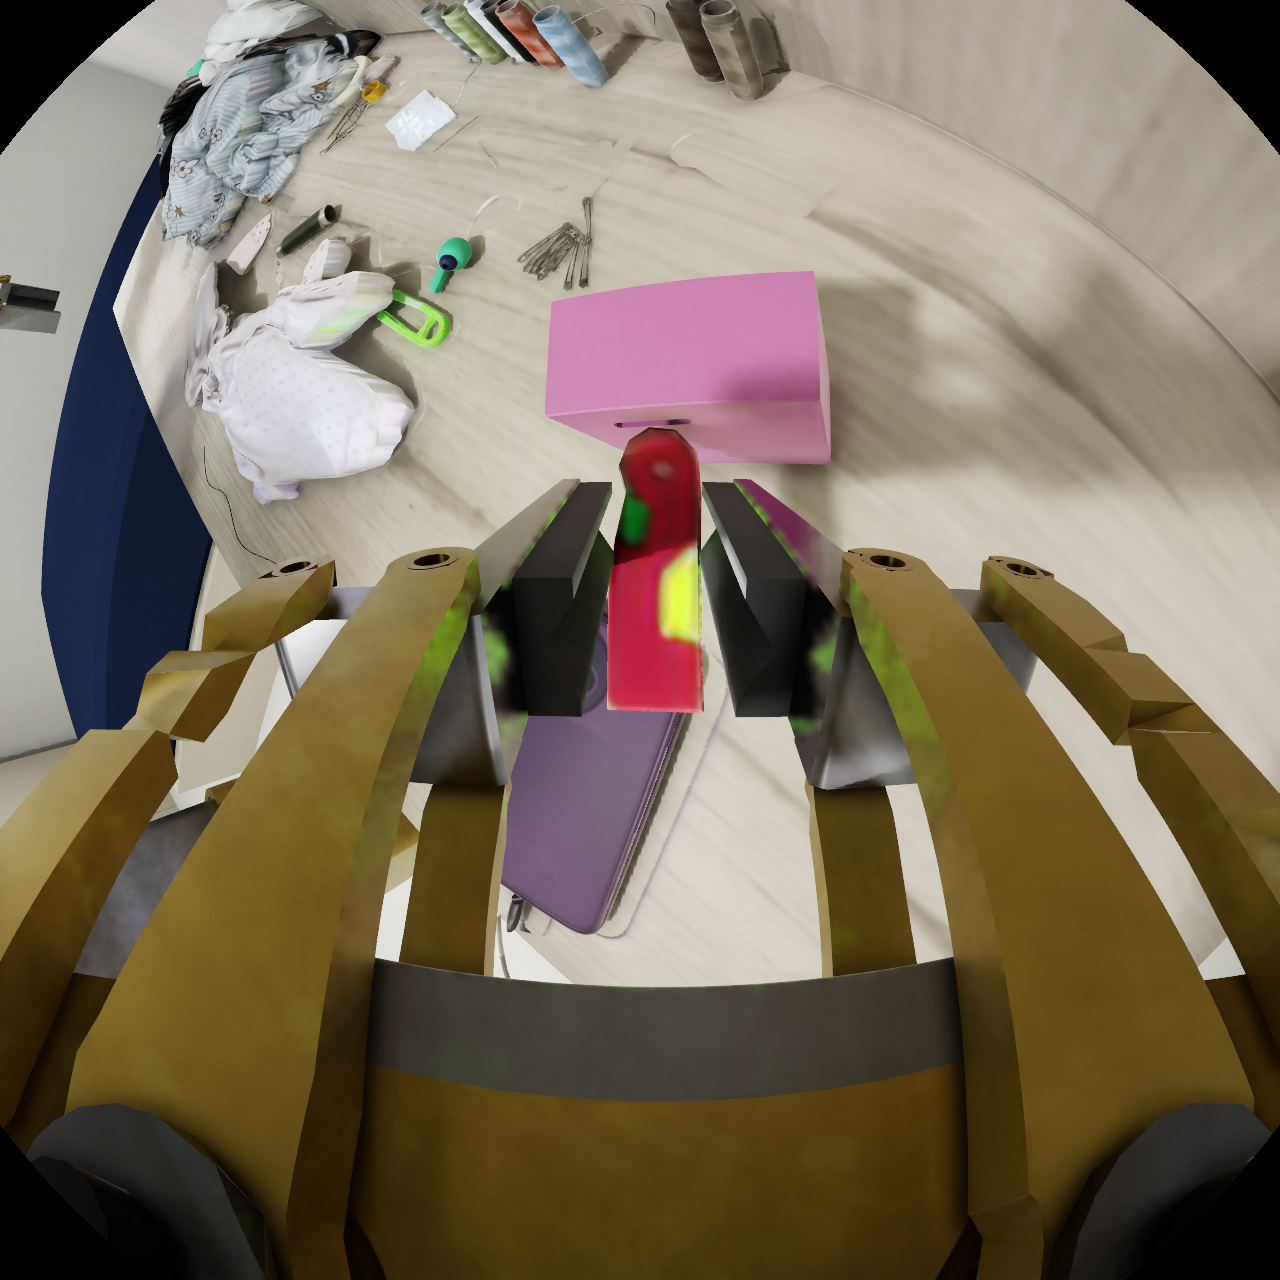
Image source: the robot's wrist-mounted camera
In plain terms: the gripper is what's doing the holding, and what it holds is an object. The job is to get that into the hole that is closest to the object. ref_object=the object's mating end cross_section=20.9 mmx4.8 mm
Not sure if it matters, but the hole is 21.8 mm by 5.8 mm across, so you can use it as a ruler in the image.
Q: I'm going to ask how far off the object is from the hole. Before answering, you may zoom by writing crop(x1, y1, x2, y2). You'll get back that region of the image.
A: crop(410, 310, 810, 710)
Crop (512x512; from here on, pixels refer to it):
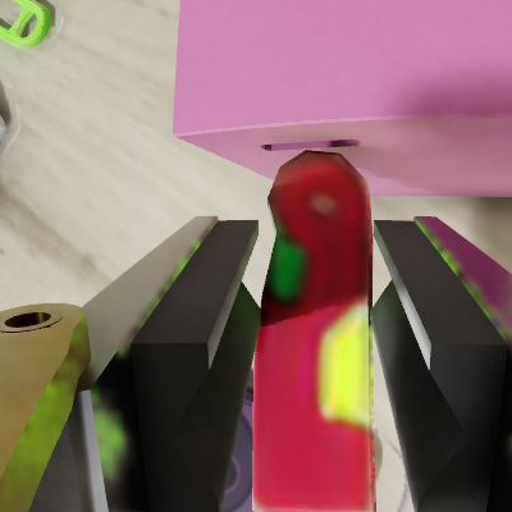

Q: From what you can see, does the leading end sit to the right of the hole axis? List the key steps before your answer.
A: Leading end at (319, 152), hole at (310, 145)
Gap along the axis ≈ 2.5 mm
Pushed straight in, it lands at (319, 140)
Its miss has a component of 9.3 px right
Scale that way ≈ 4.94 px/mm
Offset = 9.3 / 4.94 = 1.9 mm
Answer: Yes

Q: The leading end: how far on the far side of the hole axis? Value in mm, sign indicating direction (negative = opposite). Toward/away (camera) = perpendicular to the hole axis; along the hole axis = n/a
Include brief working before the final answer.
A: Leading end at (319, 152), hole at (310, 145)
Gap along the axis ≈ 2.5 mm
Pushed straight in, it lands at (319, 140)
Its miss has a component of 4.9 px to the near side
Scale that way ≈ 1.16 px/mm
Offset = 4.9 / 1.16 = 4.2 mm
Answer: -4.2

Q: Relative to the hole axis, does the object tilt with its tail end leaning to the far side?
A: No

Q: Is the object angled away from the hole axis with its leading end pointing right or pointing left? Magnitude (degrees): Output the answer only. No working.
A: Left, 1 degree

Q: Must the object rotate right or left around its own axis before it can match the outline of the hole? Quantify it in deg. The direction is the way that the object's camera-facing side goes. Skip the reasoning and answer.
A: Left, 18 degrees
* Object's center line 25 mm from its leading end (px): (318, 272)
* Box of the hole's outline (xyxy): [261, 139, 360, 150]
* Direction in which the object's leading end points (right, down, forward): [0.01, -1.00, -0.01]
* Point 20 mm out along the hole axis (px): (308, 239)
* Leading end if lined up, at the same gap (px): (310, 156)
